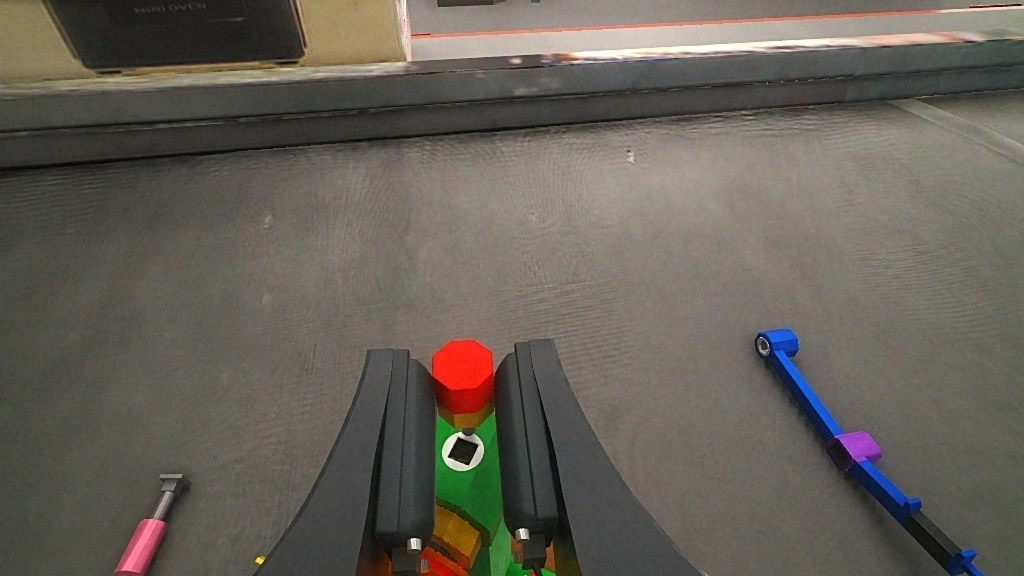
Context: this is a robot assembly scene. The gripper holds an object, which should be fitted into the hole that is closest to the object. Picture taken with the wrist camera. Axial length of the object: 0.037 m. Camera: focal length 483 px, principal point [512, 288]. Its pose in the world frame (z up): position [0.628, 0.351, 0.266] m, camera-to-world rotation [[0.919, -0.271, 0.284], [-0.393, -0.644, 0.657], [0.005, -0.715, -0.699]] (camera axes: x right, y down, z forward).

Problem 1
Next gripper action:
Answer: Move the object 2.4 mm to the left and 5.6 mm toward the viewer. Then guide it straight in.
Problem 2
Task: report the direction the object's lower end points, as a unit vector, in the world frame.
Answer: [-0.01, 0.03, -1.00]
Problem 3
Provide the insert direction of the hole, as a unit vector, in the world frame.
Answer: [0.00, 0.00, -1.00]
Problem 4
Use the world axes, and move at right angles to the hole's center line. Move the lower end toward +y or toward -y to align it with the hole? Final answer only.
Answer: -y
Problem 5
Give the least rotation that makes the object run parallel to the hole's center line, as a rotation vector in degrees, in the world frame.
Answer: [-2, 0, 0]
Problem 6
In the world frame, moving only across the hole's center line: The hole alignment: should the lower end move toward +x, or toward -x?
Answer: -x
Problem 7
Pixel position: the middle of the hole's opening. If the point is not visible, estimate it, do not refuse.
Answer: [463, 450]
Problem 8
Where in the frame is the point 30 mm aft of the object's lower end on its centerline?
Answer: [463, 378]
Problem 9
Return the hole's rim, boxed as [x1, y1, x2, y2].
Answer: [448, 437, 477, 464]
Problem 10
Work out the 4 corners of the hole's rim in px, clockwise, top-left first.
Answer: [458, 437], [477, 445], [467, 464], [448, 456]
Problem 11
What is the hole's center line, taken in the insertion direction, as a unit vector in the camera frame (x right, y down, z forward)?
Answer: [-0.01, 0.72, 0.70]
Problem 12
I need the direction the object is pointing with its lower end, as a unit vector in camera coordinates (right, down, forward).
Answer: [-0.02, 0.70, 0.71]
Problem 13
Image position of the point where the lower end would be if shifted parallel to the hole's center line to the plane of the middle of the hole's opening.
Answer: [468, 433]
